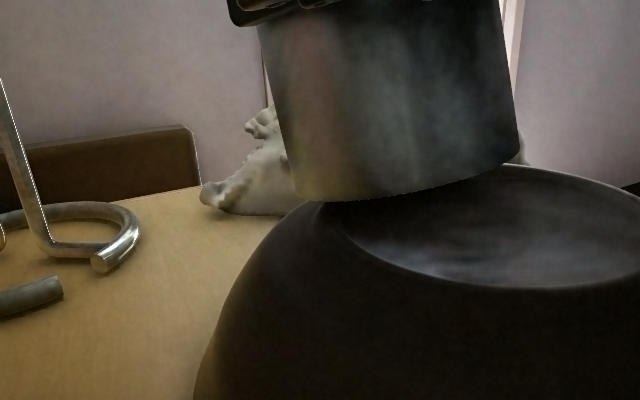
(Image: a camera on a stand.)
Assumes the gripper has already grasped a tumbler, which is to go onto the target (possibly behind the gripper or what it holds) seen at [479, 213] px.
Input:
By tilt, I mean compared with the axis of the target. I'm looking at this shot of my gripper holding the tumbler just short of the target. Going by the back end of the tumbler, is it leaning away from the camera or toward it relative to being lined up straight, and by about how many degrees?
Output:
Away from the camera, 6°

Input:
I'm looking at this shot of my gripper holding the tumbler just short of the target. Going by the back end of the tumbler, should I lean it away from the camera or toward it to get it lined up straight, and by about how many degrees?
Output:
Toward the camera, 6°

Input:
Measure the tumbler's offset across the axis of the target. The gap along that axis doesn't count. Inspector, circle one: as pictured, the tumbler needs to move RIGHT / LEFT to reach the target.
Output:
Right

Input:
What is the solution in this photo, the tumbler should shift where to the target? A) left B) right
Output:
B

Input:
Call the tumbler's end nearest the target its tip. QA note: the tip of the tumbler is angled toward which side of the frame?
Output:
Right

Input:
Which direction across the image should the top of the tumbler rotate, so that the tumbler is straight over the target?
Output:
Right

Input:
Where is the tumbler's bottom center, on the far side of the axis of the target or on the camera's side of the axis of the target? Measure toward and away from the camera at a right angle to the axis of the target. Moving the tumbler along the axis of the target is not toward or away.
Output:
far side
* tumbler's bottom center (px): (401, 168)
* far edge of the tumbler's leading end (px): (411, 149)
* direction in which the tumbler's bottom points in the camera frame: [0.23, 0.95, 0.21]
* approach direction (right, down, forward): [0.05, 0.93, 0.37]
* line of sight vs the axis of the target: 67°
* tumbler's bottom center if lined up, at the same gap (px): (482, 186)
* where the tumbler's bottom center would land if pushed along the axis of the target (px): (401, 192)
